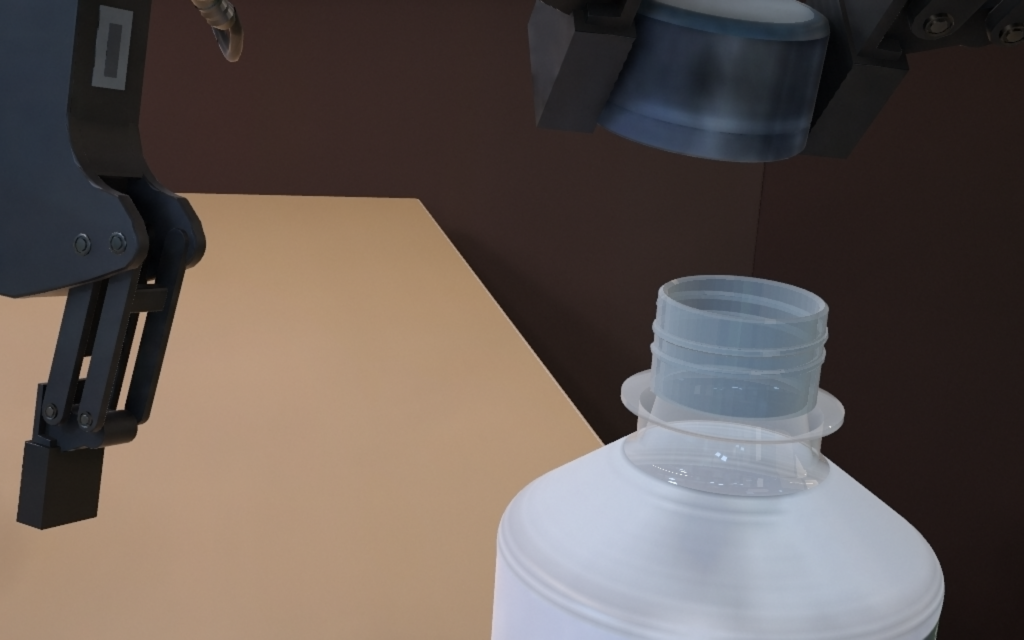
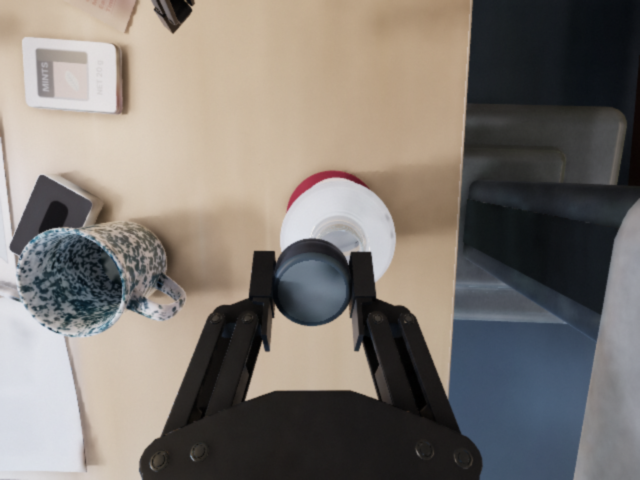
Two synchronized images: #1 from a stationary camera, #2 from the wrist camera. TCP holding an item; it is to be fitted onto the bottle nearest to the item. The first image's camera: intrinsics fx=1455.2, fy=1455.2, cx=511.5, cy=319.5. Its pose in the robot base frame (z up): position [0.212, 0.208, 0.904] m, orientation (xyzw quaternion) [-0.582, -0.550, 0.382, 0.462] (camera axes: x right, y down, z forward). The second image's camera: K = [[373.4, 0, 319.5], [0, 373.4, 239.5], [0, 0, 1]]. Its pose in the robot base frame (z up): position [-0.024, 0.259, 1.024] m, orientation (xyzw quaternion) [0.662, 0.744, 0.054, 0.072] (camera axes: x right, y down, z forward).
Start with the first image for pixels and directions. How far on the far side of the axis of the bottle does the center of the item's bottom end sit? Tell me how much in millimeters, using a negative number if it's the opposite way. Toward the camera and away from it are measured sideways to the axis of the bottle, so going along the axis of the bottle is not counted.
-6.8
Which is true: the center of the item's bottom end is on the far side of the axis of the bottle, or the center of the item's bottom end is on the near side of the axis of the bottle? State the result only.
near side
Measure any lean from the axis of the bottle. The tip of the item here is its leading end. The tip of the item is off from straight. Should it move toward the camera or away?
toward
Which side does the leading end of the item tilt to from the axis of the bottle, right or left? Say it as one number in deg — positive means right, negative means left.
-6
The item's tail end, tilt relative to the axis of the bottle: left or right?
right
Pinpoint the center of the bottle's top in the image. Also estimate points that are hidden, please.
(743, 296)
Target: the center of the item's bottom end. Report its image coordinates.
(693, 126)
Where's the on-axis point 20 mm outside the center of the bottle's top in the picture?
(758, 160)
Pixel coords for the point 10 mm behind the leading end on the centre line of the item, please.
(707, 54)
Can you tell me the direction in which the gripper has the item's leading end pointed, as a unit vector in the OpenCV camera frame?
[-0.15, 0.91, 0.40]
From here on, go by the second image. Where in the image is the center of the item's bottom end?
(312, 273)
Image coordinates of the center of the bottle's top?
(338, 253)
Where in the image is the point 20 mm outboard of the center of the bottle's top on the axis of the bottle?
(339, 263)
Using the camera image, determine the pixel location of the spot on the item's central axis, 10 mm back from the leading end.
(312, 283)
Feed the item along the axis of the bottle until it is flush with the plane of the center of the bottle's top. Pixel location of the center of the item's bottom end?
(314, 259)
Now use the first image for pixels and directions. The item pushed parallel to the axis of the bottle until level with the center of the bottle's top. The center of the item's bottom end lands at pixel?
(675, 301)
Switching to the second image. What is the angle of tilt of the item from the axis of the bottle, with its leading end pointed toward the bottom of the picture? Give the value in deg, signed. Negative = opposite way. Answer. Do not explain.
-8
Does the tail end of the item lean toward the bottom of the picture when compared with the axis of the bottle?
yes
